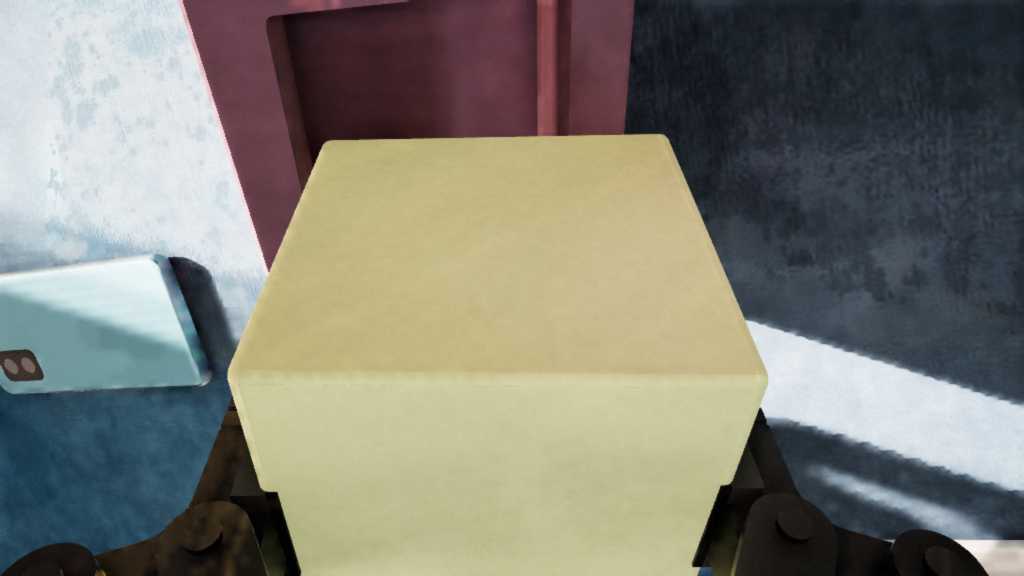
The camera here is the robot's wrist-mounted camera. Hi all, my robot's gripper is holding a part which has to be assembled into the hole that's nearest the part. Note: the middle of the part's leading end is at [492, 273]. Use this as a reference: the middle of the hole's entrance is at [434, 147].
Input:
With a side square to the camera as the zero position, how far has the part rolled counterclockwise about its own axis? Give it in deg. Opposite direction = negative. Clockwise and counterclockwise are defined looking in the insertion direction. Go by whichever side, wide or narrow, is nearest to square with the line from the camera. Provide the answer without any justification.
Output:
-1.3
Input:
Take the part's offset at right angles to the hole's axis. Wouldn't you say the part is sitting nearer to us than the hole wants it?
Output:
No
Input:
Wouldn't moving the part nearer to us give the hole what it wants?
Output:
Yes
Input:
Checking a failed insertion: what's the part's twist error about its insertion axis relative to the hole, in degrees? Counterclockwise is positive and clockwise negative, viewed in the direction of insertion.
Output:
-2.6°
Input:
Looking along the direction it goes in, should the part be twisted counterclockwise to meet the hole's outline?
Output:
Yes.
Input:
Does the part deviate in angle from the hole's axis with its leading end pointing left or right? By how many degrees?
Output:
9.4° right
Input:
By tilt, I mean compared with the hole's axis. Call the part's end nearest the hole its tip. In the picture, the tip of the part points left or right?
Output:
right
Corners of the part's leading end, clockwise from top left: [312, 133], [667, 132], [626, 377], [357, 382]
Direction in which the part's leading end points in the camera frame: [-0.04, -0.62, 0.79]
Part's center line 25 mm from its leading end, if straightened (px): [513, 342]
